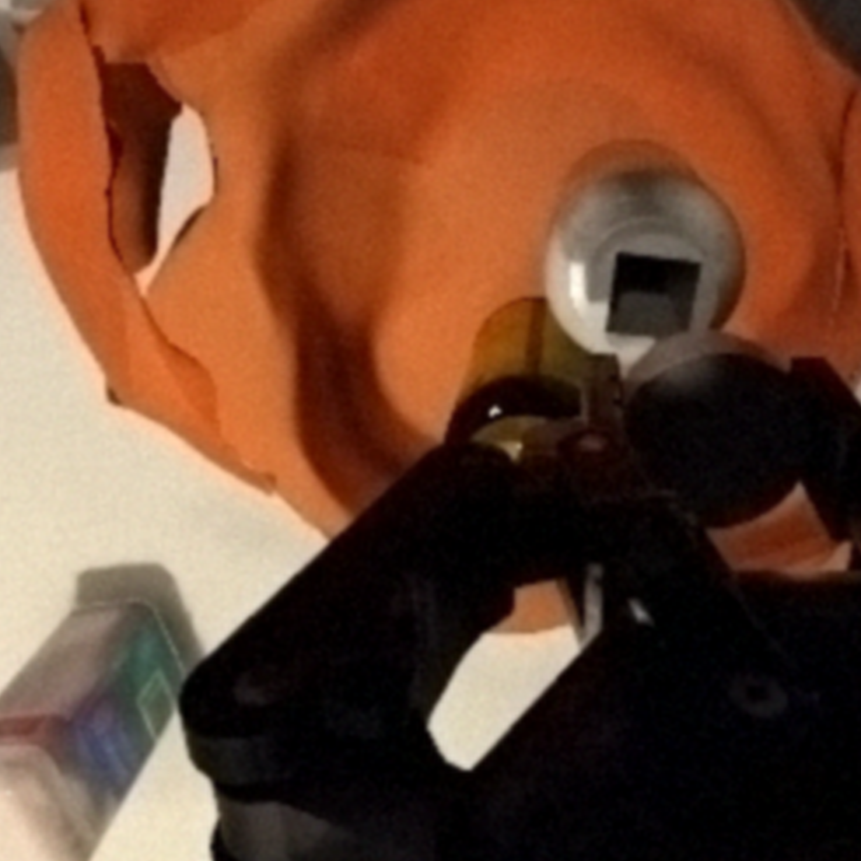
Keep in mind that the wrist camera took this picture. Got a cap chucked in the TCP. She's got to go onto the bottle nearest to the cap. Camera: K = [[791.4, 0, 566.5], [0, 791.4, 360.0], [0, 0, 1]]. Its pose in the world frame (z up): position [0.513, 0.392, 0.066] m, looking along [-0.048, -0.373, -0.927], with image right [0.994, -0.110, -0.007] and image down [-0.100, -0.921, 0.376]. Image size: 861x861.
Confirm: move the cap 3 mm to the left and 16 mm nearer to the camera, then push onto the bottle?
Yes. It's already straight, so go ahead.

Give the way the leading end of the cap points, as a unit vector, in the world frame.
[-0.02, 0.00, -1.00]

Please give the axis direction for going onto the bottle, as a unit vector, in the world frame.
[0.00, 0.00, -1.00]

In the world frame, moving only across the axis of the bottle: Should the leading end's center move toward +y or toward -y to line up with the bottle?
+y

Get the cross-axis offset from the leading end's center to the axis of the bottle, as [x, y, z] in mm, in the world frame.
[-6.2, 15.4, 0.0]
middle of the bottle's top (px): [652, 298]
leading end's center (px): [700, 409]
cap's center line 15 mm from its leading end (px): [713, 442]
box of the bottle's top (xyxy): [587, 234, 717, 358]
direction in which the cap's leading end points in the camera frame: [-0.01, -0.38, 0.93]
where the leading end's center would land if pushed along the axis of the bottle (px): [681, 352]
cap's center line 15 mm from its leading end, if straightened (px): [711, 442]
